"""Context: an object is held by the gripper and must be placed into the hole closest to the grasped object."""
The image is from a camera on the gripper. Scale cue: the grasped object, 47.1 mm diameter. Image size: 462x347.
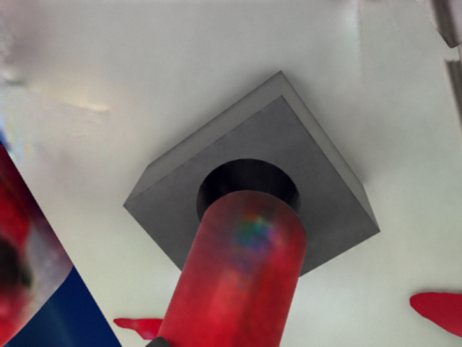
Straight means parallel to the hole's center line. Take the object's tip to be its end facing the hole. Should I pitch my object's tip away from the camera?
Yes.
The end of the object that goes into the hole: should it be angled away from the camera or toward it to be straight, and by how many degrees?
Away from the camera, 9.6°
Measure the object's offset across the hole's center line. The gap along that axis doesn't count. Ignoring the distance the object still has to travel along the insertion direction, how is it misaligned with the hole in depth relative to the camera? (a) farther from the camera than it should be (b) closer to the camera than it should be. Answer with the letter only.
a
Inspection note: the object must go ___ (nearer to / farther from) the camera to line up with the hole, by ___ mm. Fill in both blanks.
Nearer to, 4.8 mm
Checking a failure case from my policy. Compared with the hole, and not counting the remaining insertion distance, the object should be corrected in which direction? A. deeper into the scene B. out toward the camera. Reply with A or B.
B
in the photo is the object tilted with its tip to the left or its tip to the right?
right
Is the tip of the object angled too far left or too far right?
Too far right
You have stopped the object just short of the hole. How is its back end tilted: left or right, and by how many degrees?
Left, 8.8°
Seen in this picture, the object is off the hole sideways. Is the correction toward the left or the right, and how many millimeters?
Toward the left, 4.0 mm
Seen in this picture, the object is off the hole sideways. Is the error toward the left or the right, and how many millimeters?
Toward the right, 4.0 mm
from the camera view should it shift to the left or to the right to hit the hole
to the left
